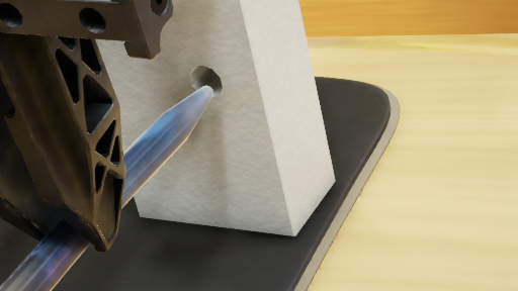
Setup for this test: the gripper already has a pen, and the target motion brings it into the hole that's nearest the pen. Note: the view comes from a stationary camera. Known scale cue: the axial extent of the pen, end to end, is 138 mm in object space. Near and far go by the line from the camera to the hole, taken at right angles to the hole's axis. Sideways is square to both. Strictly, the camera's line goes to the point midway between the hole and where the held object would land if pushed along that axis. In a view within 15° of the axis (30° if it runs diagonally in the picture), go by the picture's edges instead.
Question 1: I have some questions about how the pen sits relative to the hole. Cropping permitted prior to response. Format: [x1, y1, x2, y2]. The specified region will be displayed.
[100, 10, 250, 160]
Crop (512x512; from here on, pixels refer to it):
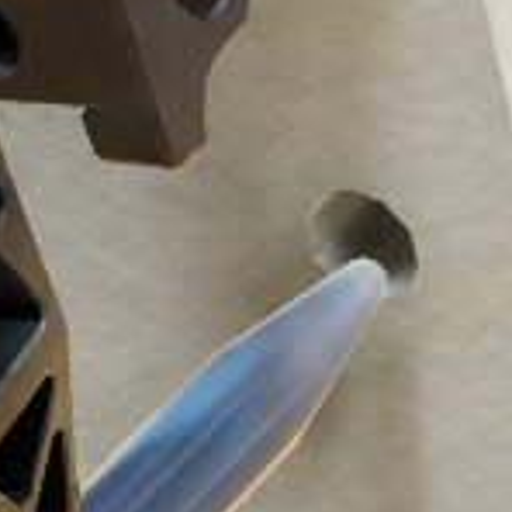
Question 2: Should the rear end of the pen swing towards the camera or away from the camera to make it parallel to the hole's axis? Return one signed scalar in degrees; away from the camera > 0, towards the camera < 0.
0
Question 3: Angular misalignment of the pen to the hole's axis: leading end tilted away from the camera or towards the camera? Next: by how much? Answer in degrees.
0°
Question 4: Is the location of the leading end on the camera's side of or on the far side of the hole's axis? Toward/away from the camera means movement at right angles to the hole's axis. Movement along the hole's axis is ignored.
Camera's side
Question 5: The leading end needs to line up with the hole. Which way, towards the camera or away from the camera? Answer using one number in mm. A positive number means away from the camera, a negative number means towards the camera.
1.8
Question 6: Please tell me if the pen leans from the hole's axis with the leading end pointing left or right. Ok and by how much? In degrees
0°
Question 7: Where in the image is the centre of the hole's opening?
[361, 244]
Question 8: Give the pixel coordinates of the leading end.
[368, 278]
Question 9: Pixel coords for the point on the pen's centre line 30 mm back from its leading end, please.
[194, 468]
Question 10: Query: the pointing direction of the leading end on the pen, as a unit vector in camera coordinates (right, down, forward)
[0.43, -0.54, 0.72]
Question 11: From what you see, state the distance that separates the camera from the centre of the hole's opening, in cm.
39.2 cm
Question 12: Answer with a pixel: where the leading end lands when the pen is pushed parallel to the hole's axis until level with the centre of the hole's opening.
[391, 252]
